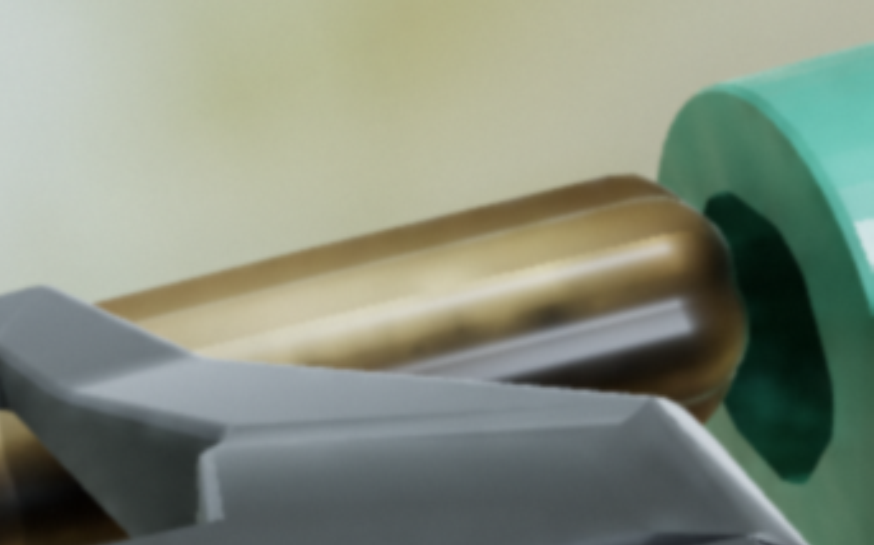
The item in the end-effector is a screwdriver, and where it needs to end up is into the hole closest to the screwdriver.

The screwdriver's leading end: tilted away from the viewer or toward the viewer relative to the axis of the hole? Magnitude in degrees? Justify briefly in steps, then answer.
Leading end at [725, 286]
50 mm back along its center line: [131, 432]
If it were straight, that would be at [132, 433]
The difference has a component of 0.2 px toward the viewer
At about 1.19 px/mm, that's 0.2 / 1.19 = 0.2 mm
Its back end leans asin(0.2 / 50) = 0° that way
Answer: 0°
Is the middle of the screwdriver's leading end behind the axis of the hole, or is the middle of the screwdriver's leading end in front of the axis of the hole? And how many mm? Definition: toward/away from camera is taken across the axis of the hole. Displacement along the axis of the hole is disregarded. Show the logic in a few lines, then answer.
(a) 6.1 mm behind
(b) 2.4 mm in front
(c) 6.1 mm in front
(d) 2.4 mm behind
Leading end at [725, 286], hole at [755, 337]
Gap along the axis ≈ 2.0 mm
Pushed straight in, it lands at [751, 280]
Its miss has a component of 11.4 px toward the viewer
Scale that way ≈ 4.76 px/mm
Offset = 11.4 / 4.76 = 2.4 mm
Answer: b
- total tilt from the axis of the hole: 0°
